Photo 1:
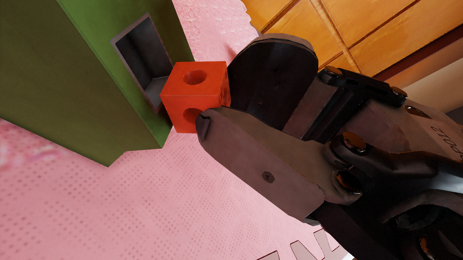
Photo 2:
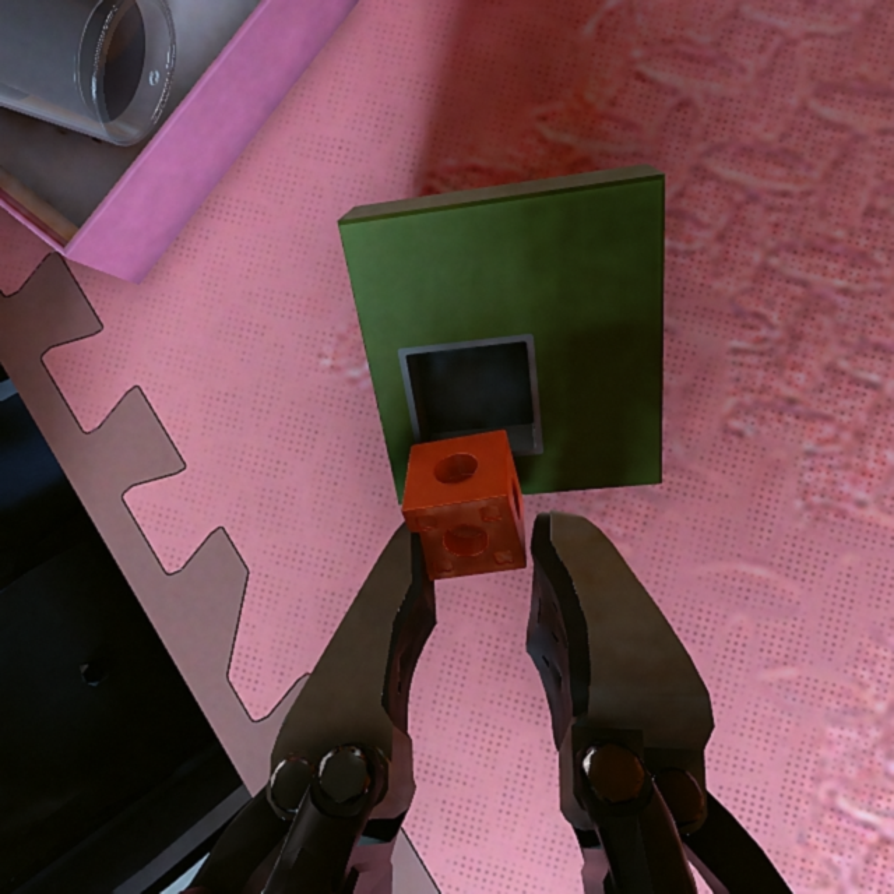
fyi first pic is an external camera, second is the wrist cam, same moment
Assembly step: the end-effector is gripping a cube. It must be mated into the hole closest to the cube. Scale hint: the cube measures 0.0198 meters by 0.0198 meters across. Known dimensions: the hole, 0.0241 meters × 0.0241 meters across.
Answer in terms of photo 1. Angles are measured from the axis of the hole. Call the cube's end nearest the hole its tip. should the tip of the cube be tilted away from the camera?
yes

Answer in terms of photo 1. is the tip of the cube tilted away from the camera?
no

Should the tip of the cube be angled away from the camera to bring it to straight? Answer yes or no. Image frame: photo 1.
yes

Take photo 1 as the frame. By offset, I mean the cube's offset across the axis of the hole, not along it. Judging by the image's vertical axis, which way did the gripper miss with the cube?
Down

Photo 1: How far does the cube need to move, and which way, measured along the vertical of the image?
14 mm toward the top

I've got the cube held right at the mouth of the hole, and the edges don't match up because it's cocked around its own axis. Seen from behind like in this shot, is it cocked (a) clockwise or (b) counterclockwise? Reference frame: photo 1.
b

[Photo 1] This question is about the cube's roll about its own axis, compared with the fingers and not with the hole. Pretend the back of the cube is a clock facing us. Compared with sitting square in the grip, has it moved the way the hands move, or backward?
It has moved backward, 9°.

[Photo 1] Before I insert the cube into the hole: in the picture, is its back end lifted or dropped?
Dropped

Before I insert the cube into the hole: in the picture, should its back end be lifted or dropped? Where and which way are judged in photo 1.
Lifted

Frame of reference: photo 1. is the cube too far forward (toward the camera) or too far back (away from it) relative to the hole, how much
too far back, 4 mm

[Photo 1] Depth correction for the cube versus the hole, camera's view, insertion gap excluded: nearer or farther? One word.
nearer
